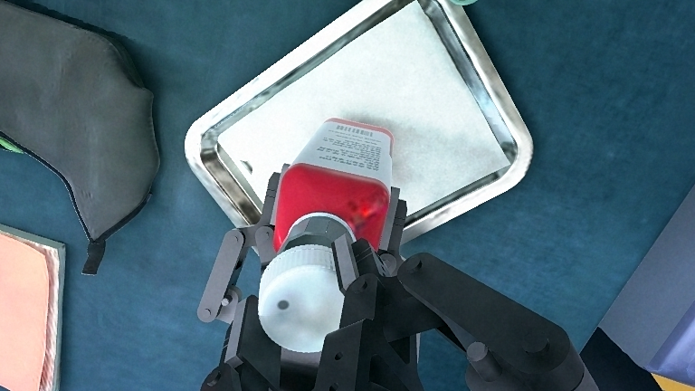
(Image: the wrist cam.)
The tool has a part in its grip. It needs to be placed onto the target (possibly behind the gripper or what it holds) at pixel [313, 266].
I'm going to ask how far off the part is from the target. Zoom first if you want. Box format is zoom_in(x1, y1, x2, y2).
zoom_in(240, 230, 390, 380)
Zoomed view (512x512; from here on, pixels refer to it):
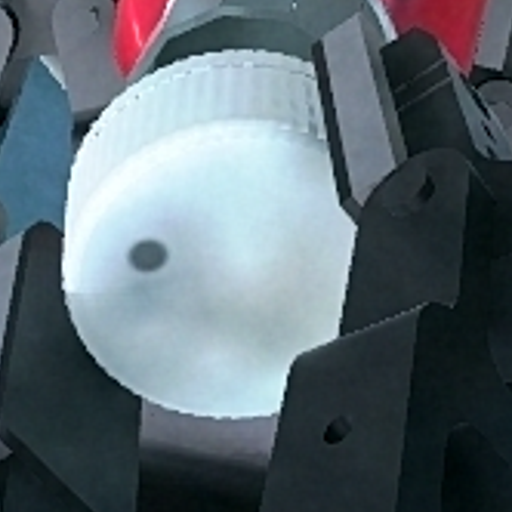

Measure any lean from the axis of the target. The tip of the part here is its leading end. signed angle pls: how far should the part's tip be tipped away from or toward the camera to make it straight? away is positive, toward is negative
-5°

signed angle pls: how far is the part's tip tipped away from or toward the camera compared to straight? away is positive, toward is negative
+5°

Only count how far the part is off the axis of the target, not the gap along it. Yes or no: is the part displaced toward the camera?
No

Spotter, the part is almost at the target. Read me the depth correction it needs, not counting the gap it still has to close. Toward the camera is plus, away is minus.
+2 mm

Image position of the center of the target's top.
(252, 125)

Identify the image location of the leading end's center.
(236, 194)

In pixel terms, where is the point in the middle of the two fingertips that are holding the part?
(225, 208)

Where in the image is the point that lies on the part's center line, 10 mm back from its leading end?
(240, 240)

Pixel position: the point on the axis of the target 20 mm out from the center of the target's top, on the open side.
(221, 212)

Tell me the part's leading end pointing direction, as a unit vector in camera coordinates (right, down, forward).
[-0.13, -0.36, 0.92]

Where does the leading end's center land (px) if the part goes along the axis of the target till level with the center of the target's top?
(255, 137)
